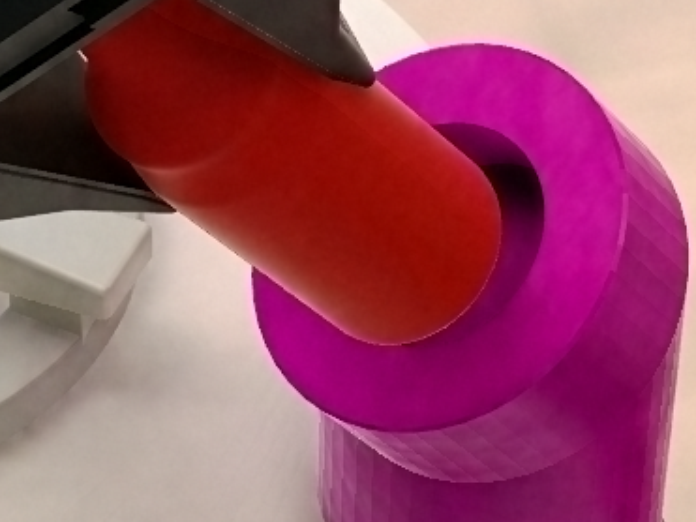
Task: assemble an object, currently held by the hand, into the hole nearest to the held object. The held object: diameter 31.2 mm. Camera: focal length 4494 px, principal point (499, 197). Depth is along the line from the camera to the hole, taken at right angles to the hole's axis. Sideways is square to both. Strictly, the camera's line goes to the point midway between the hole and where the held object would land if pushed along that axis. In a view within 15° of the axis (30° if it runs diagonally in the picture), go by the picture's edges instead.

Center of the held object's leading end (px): (410, 248)
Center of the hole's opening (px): (434, 233)
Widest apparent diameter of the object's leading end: 212 px
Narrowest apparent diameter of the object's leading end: 172 px
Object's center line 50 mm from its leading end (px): (244, 117)
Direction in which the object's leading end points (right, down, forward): [0.44, 0.37, 0.82]

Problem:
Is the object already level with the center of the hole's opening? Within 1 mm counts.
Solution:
No
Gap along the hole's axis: 19.3 mm
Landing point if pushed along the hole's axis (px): (467, 295)
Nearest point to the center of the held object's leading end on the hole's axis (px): (377, 185)

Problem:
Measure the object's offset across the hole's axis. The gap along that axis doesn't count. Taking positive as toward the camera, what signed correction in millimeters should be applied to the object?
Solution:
-11.8 mm

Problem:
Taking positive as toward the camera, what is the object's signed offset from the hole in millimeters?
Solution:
+11.8 mm

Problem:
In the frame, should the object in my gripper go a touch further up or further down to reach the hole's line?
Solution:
up

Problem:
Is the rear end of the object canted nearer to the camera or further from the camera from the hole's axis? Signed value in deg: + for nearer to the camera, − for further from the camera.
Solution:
0
